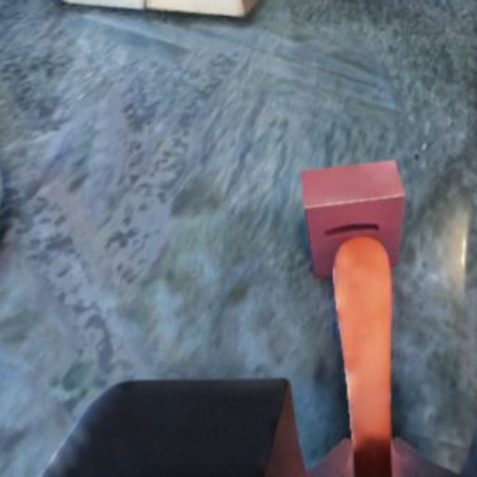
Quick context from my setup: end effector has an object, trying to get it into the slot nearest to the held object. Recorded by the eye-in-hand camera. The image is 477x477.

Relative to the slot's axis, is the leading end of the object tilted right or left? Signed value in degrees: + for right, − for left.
6
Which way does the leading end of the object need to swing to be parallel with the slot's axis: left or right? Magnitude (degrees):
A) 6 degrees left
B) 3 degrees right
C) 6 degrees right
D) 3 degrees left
A
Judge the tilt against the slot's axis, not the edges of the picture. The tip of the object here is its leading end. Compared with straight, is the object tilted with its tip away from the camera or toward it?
It's tilted with its tip toward the camera.
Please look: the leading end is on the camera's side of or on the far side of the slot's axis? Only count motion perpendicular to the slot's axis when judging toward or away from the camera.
far side
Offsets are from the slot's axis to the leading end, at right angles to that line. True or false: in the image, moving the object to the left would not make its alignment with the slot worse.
True
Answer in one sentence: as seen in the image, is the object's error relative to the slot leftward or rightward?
Its error is rightward.
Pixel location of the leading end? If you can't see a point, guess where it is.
(360, 239)
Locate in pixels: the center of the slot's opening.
(351, 230)
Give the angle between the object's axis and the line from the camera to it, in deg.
62 degrees
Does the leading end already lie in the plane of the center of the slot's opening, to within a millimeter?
yes
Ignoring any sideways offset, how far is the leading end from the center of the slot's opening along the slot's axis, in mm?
0 mm
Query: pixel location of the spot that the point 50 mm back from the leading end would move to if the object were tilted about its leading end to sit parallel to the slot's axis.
(384, 365)
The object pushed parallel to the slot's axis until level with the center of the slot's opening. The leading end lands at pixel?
(360, 238)
